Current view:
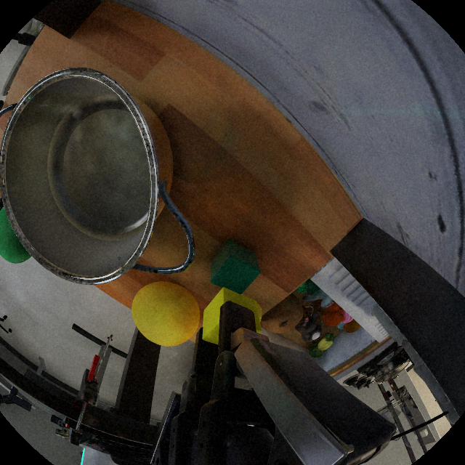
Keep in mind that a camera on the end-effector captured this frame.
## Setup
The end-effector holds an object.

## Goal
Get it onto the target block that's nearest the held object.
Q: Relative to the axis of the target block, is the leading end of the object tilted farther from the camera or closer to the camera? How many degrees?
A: Farther, 0.4°
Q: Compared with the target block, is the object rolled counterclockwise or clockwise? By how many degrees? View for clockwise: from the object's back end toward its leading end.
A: Counterclockwise, 0.4°
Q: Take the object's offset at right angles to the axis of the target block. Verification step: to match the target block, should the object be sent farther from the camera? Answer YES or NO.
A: NO
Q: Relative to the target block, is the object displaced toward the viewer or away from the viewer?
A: Away from the viewer
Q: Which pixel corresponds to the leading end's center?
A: (229, 305)
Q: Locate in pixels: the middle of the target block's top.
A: (235, 277)
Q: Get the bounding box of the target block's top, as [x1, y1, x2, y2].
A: [209, 256, 262, 296]
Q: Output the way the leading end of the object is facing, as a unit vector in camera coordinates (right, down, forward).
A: [-0.04, -0.43, 0.90]
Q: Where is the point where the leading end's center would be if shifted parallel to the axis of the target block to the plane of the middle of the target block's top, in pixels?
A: (228, 291)
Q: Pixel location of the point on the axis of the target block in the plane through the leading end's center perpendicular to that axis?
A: (237, 291)
